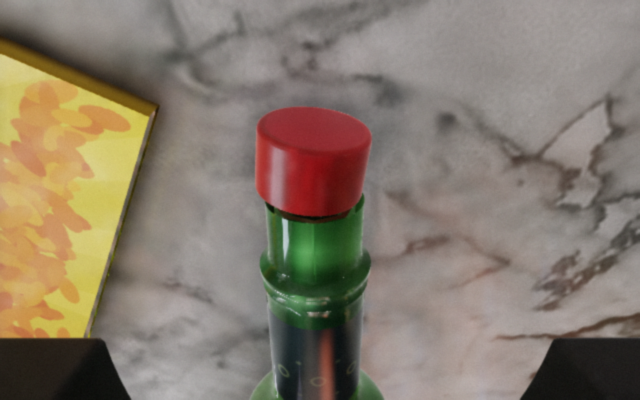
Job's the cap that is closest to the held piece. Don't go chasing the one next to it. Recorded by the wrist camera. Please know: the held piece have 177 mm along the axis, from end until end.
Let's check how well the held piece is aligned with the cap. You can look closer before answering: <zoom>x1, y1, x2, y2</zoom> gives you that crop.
<zoom>130, 30, 500, 400</zoom>
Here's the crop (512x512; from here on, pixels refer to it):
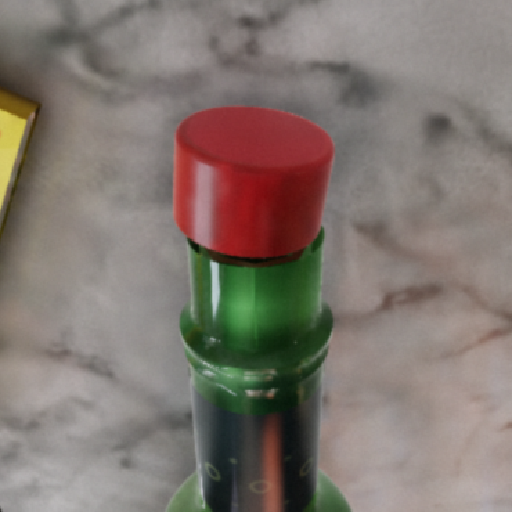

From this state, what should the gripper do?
Swing the held piece's rear end 6.4° to the left and 4.3° away from the viewer, pivoting on its leading end. Shift the held piece 1.5 mm to the left. Then slide it straight in.

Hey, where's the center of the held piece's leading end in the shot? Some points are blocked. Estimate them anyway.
[255, 231]

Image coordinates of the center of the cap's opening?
[247, 214]

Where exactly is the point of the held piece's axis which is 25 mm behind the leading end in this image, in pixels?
[256, 351]

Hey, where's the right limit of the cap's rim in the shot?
[318, 222]

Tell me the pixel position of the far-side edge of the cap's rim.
[251, 181]

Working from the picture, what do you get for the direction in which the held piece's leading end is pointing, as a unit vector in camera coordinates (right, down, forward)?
[0.00, -0.88, -0.48]

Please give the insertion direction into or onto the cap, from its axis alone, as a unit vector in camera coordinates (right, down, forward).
[0.10, -0.83, -0.55]

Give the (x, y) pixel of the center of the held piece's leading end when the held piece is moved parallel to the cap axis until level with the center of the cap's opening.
[257, 214]

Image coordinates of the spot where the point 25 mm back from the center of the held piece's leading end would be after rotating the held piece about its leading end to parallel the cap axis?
[242, 343]
